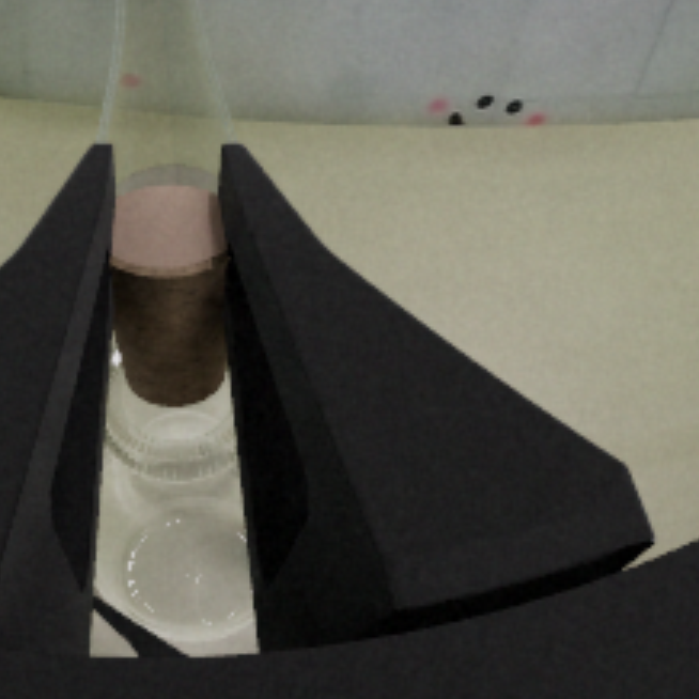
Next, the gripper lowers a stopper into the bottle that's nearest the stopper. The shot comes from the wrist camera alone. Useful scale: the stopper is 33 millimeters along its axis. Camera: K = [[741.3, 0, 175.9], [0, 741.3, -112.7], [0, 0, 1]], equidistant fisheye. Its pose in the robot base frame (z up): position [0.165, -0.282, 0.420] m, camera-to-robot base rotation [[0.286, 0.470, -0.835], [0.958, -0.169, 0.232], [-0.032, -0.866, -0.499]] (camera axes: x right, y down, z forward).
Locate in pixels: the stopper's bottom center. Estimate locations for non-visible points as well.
(175, 374)

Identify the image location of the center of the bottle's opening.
(176, 384)

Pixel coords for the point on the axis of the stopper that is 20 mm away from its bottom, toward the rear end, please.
(170, 291)

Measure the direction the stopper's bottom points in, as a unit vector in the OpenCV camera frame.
[0.03, 0.98, 0.18]

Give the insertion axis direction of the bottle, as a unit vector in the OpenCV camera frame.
[0.03, 0.87, 0.50]

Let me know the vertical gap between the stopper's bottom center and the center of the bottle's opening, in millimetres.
6

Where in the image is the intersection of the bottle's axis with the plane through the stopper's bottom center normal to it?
(175, 372)

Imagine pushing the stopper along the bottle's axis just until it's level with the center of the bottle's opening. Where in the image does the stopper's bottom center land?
(176, 386)

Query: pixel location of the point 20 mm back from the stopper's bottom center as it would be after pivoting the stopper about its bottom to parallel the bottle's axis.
(171, 325)

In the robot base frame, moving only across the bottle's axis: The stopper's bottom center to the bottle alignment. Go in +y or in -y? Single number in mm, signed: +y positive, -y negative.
0

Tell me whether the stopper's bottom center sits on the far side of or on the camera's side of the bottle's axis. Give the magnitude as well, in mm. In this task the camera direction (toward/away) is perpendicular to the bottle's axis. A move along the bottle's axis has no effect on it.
0 mm

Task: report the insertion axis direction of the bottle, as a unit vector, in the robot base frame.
[0.00, 0.00, -1.00]

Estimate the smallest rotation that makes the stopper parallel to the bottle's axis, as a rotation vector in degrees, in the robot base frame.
[5, 19, 0]

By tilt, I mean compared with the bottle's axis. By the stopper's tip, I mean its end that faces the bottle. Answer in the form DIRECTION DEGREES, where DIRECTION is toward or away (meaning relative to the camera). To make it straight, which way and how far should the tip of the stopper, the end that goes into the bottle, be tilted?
away 20

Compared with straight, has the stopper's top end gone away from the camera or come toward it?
Away
